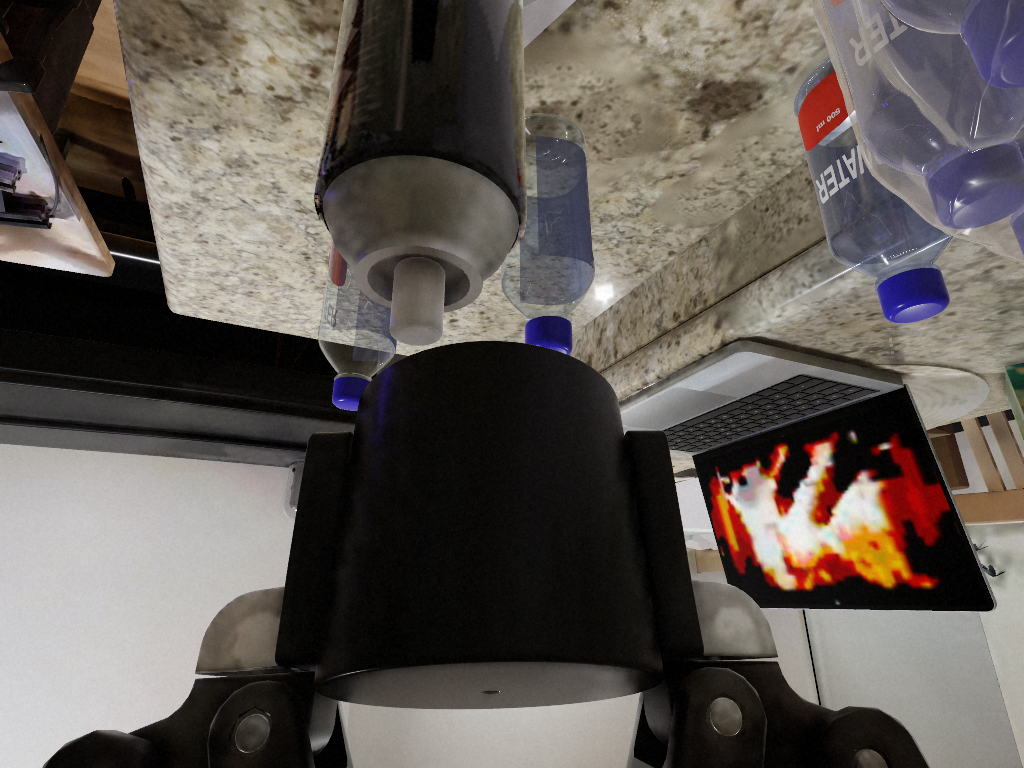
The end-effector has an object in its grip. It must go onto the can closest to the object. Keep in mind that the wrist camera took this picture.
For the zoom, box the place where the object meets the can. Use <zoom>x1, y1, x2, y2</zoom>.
<zoom>260, 260, 690, 690</zoom>
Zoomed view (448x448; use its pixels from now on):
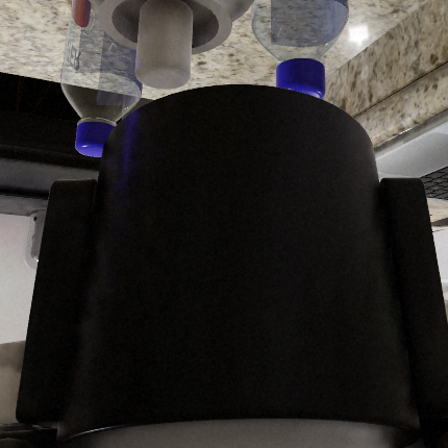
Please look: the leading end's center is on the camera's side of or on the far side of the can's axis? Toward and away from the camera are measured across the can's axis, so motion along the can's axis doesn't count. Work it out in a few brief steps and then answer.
Leading end at [239, 169], can at [162, 80]
Gap along the axis ≈ 22.7 mm
Pushed straight on, it lands at [240, 64]
Its miss has a component of 18.9 px towards the camera
Scale that way ≈ 2.13 px/mm
Offset = 18.9 / 2.13 = 8.9 mm
So: Camera's side
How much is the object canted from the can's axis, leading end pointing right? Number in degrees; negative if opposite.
0
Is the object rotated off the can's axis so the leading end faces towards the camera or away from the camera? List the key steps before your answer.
If it were straight, the object would be seen about 73° from end-on
It's seen about 58° from end-on
Its tail end leans 73 - 58 = 15° towards the camera, so its leading end points away from the camera
So: Away
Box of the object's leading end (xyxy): [102, 83, 373, 229]
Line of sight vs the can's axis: 64°
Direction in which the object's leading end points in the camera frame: [-0.03, -0.81, 0.59]
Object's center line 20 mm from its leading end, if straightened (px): [238, 276]
